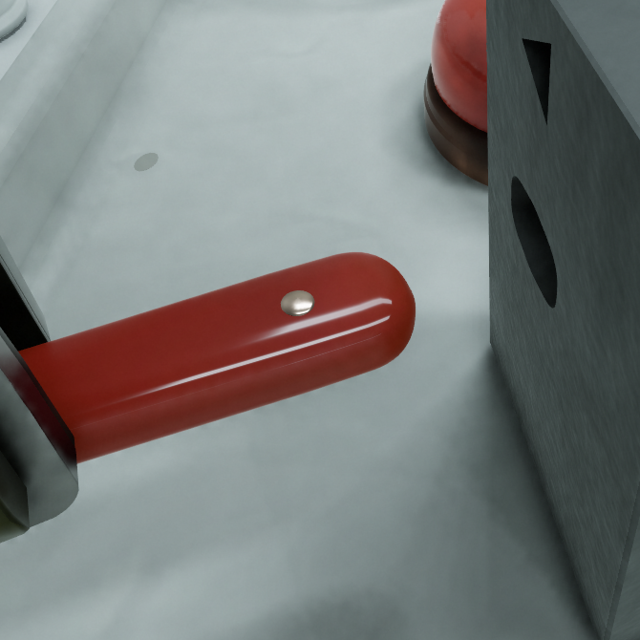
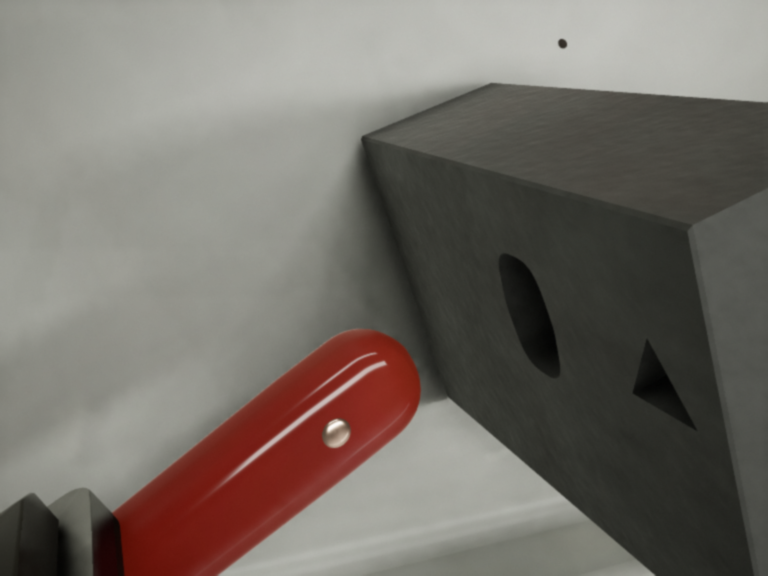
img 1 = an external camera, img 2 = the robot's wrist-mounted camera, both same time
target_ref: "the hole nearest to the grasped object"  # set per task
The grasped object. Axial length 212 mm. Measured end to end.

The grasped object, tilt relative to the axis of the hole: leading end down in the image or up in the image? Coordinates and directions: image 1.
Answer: Up
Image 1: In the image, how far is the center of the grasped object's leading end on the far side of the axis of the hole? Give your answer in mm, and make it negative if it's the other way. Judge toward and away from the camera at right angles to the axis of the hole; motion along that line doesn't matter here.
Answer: +4.9
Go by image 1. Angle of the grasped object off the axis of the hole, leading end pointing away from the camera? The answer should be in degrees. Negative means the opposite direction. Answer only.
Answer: +11
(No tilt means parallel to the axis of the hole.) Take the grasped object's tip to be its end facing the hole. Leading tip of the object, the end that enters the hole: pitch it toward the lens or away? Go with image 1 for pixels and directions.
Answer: Toward the lens
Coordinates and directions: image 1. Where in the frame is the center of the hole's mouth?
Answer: (532, 240)
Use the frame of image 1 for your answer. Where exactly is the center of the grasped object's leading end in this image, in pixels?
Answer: (410, 293)
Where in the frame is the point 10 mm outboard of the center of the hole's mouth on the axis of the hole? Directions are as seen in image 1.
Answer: (467, 255)
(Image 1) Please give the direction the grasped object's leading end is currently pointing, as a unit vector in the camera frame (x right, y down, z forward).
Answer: [0.89, -0.24, 0.39]
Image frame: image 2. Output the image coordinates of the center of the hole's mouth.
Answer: (528, 316)
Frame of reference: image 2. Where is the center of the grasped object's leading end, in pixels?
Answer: (407, 353)
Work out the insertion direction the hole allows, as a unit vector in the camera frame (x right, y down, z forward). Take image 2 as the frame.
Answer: [0.88, -0.41, 0.24]
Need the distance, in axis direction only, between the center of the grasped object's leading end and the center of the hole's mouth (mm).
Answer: 18.9 mm
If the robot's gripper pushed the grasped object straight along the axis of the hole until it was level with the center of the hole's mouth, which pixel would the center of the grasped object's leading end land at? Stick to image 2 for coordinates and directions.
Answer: (509, 303)
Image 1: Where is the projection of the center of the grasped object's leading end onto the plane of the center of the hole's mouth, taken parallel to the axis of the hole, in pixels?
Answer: (530, 265)
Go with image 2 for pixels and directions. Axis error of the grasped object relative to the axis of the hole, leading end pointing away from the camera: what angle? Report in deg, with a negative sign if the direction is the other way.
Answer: +1
